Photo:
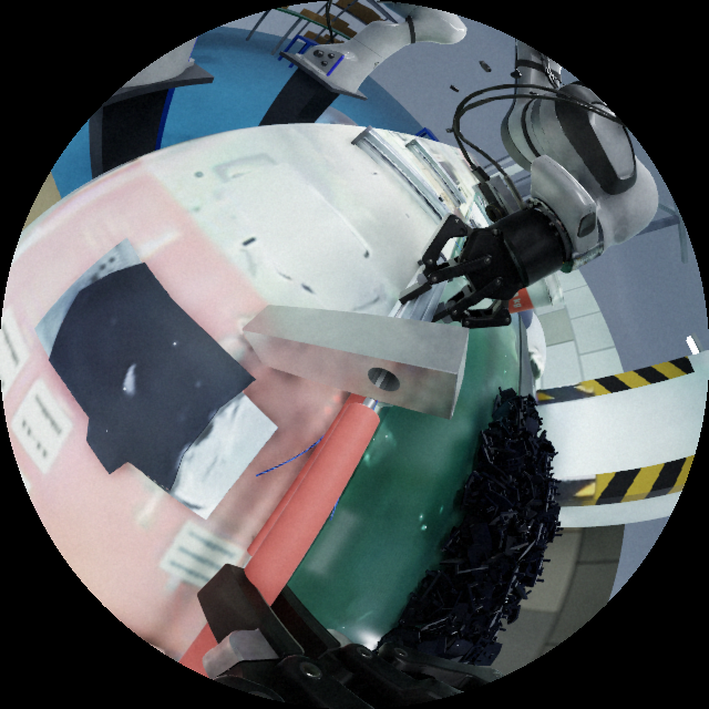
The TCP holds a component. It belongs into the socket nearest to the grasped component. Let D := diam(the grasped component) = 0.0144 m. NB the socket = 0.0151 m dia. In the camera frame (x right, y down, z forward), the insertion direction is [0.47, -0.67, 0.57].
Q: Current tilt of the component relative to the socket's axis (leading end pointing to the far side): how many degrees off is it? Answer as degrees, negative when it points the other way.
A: 0
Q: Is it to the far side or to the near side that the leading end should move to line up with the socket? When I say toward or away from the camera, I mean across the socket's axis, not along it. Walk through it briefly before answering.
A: Leading end at (371, 400), socket at (383, 379)
Gap along the axis ≈ 10.0 mm
Pushed straight in, it lands at (380, 382)
Its miss has a component of 4.0 px to the far side
Scale that way ≈ 1.25 px/mm
Offset = 4.0 / 1.25 = 3.2 mm
Answer: Near side
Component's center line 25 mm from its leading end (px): (342, 450)
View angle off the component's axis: 62°
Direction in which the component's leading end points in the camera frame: [0.45, -0.68, 0.58]
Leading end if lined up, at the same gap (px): (373, 397)
